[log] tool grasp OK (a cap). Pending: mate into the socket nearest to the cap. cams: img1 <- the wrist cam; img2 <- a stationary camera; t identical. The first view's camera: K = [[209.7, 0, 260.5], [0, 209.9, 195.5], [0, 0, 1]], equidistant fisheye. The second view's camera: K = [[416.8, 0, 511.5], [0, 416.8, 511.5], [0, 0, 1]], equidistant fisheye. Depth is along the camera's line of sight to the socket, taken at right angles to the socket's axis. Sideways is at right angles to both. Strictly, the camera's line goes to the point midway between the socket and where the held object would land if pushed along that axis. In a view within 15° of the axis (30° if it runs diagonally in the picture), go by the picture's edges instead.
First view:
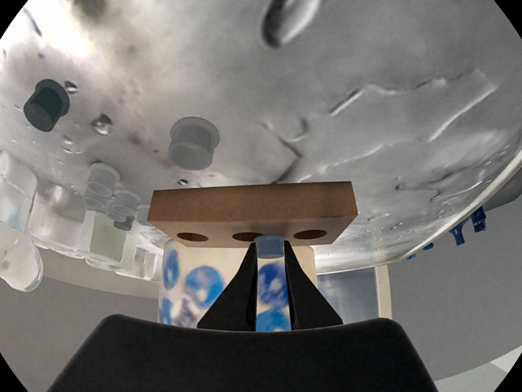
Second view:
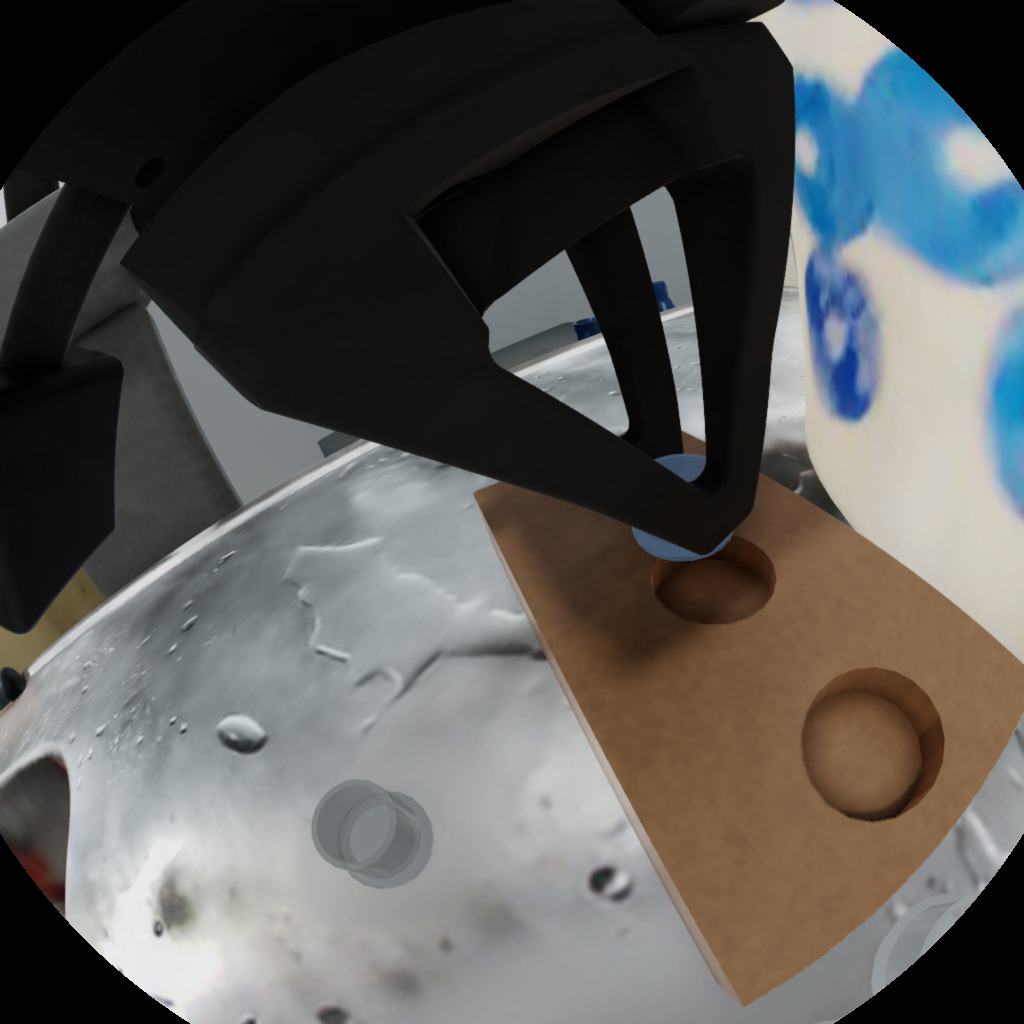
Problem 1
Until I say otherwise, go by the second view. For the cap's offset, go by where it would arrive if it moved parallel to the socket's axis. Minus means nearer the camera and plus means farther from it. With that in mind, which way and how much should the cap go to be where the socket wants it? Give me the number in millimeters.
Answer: -13.5 mm
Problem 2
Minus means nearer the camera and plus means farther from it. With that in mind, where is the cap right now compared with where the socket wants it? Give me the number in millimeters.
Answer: +13.5 mm
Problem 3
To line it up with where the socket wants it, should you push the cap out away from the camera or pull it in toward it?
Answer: Pull in
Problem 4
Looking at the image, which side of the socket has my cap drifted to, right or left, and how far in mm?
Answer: Left, 6.4 mm
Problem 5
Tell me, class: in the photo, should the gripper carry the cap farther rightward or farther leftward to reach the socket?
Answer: It should carry it farther rightward.
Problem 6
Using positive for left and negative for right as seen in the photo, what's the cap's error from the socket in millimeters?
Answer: +6.4 mm
